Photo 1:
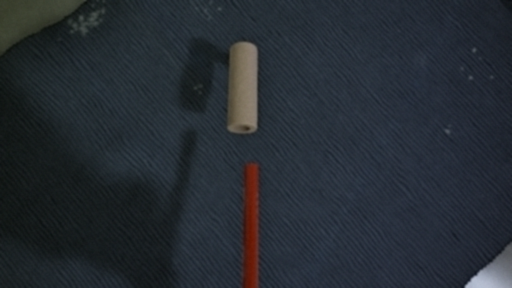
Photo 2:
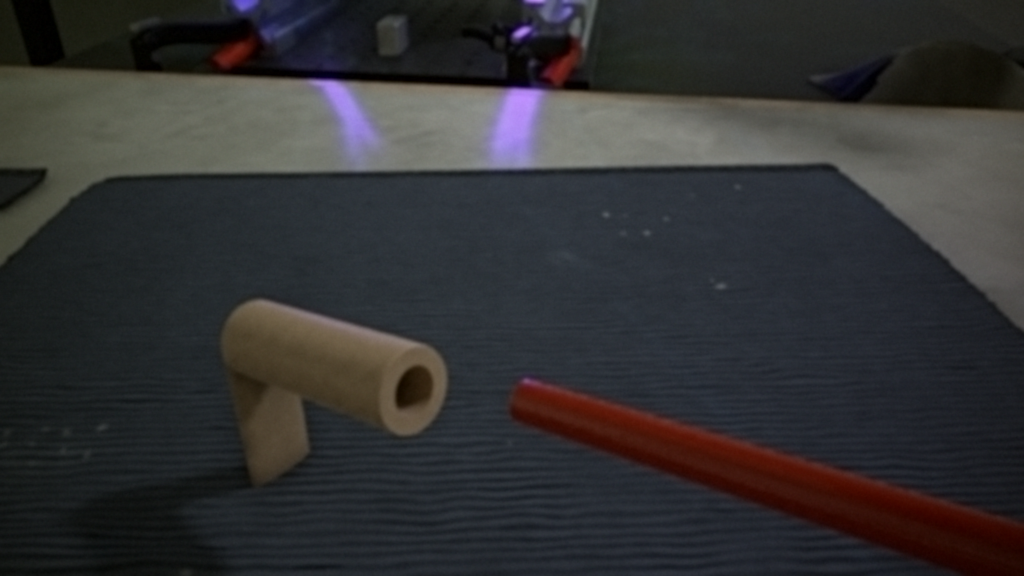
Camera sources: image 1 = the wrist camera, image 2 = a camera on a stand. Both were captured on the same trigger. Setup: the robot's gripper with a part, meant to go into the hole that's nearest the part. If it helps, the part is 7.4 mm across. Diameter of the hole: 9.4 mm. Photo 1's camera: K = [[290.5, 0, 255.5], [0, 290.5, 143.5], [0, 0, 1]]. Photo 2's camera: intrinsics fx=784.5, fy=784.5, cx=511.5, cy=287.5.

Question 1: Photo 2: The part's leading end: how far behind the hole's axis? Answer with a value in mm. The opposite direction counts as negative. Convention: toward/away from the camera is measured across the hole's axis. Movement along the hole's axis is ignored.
+3.5
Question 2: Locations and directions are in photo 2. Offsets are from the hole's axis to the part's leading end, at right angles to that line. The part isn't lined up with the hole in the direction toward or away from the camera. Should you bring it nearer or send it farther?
Nearer
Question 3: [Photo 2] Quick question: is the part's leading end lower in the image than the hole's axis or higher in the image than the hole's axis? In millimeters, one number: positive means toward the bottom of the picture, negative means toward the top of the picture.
-3.9
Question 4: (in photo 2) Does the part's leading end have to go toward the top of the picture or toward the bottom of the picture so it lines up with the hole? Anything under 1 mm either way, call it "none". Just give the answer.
down
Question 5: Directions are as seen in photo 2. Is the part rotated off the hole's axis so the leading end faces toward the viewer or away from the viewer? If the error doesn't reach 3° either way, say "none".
none
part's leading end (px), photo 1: [251, 165]
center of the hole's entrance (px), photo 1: [242, 128]
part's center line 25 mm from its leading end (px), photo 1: [250, 212]
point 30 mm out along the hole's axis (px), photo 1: [241, 182]
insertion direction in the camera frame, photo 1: [0.01, -0.96, 0.28]
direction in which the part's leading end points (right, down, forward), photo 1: [0.00, -0.96, 0.27]
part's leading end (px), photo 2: [523, 401]
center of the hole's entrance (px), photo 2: [414, 390]
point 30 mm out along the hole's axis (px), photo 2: [548, 435]
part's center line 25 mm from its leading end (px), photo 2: [657, 443]
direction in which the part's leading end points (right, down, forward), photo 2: [-0.77, -0.16, 0.62]
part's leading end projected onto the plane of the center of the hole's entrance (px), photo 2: [434, 373]
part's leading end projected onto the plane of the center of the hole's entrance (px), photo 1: [251, 128]
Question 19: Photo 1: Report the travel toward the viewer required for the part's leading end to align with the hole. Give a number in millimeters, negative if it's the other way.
-0.8
